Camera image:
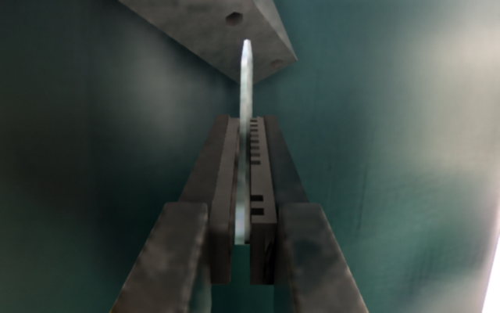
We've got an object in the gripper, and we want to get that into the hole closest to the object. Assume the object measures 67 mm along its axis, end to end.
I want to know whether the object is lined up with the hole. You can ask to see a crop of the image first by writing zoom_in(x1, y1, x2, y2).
zoom_in(190, 0, 320, 130)
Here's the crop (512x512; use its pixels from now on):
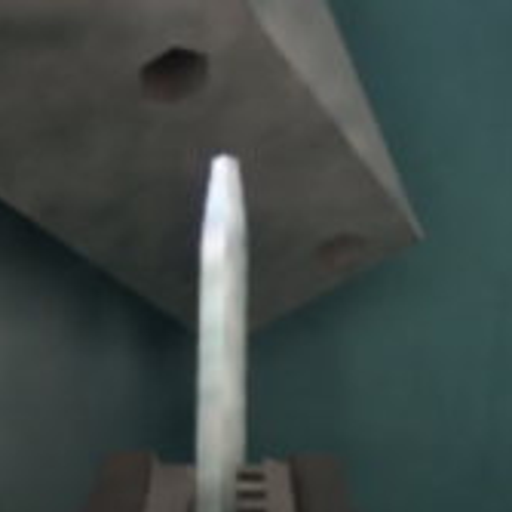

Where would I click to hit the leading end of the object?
[225, 163]

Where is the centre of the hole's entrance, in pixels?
[174, 76]

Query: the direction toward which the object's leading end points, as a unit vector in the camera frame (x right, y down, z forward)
[0.01, -0.95, 0.30]

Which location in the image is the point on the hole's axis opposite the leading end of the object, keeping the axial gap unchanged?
[207, 167]

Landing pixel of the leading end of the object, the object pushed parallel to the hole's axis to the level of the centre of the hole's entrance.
[191, 73]

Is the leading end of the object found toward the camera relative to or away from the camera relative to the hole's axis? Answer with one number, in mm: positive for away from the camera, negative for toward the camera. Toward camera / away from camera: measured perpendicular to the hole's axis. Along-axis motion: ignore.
1

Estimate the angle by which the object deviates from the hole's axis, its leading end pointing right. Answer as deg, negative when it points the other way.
17.9

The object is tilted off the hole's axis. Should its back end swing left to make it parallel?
no

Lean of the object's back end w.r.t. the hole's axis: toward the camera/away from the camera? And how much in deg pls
toward, 6.0°

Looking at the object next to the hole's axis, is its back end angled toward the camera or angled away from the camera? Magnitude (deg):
toward, 6.0°
